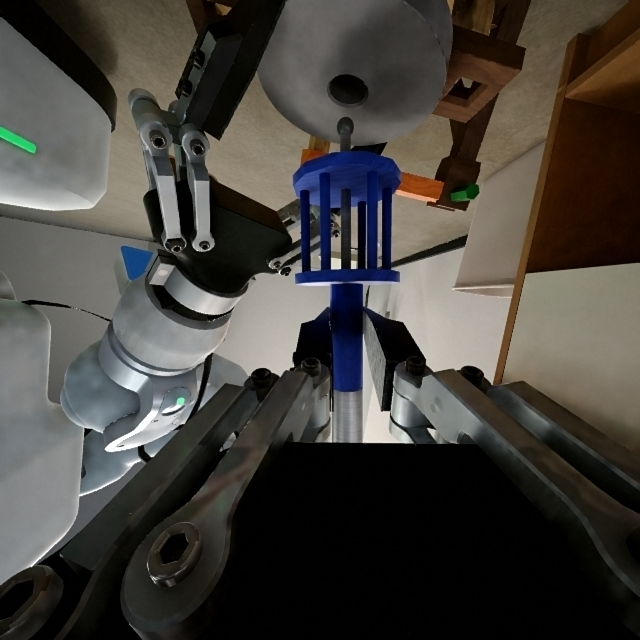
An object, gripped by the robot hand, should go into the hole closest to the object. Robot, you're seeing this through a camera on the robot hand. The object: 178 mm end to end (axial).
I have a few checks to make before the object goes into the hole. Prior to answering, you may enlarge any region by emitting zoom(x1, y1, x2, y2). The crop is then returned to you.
zoom(250, 40, 420, 210)
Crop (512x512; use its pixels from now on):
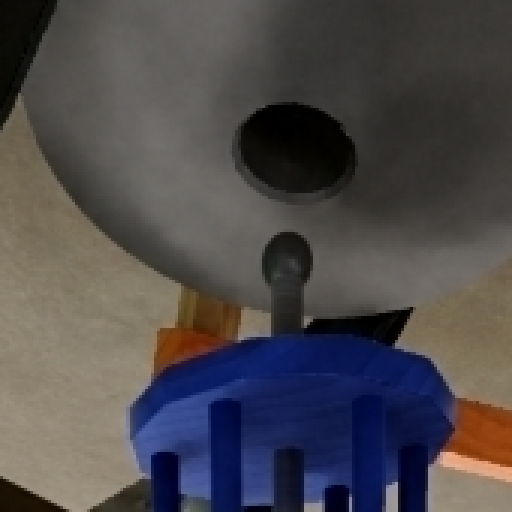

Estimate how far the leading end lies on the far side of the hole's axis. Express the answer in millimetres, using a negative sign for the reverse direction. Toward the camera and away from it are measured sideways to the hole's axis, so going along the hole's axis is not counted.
4

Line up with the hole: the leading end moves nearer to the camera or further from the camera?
nearer

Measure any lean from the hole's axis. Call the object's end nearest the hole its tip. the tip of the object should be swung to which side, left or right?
right
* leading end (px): (286, 235)
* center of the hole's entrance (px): (294, 157)
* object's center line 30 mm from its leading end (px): (288, 440)
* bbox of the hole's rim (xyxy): [235, 106, 353, 201]
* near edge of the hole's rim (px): (301, 107)
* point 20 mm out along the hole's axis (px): (271, 299)
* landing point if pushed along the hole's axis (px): (295, 179)
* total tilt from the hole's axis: 10°
